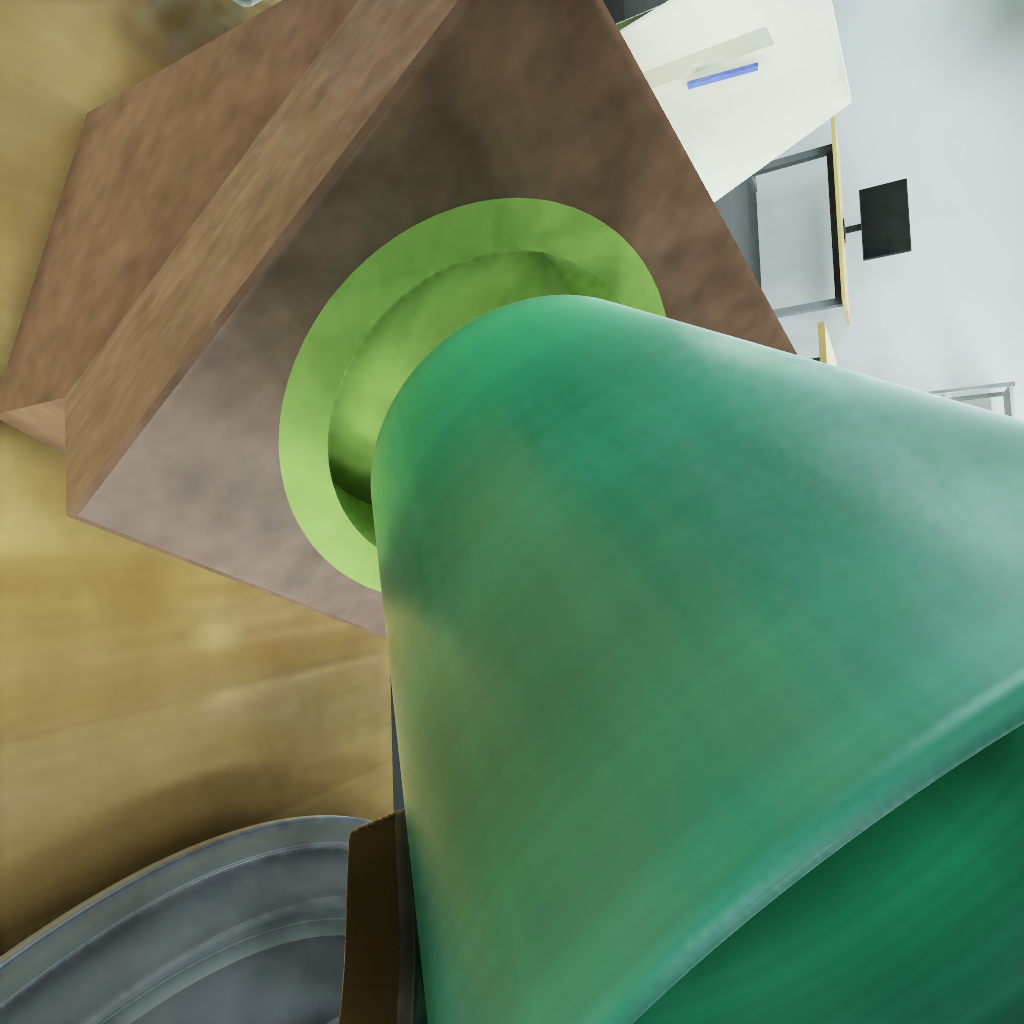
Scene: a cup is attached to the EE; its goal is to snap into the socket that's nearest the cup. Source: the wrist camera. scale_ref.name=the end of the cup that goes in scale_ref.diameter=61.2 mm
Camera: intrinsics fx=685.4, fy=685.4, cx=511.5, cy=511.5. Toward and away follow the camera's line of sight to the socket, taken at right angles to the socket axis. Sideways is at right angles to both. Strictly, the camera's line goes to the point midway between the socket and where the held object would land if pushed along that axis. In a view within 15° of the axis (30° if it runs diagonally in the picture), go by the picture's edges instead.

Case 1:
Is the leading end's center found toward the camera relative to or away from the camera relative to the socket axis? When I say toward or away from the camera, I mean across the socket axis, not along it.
toward
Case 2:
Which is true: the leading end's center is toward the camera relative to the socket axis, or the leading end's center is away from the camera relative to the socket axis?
toward
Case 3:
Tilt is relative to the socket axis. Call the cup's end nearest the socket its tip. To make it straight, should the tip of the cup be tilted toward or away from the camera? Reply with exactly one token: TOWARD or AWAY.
TOWARD
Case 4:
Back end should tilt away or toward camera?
away
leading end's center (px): (538, 463)
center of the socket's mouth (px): (498, 428)
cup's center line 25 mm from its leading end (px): (606, 545)
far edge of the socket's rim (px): (581, 506)
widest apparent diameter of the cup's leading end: 340 px
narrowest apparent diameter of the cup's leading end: 278 px
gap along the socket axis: 21.2 mm
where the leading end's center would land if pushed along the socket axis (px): (482, 411)
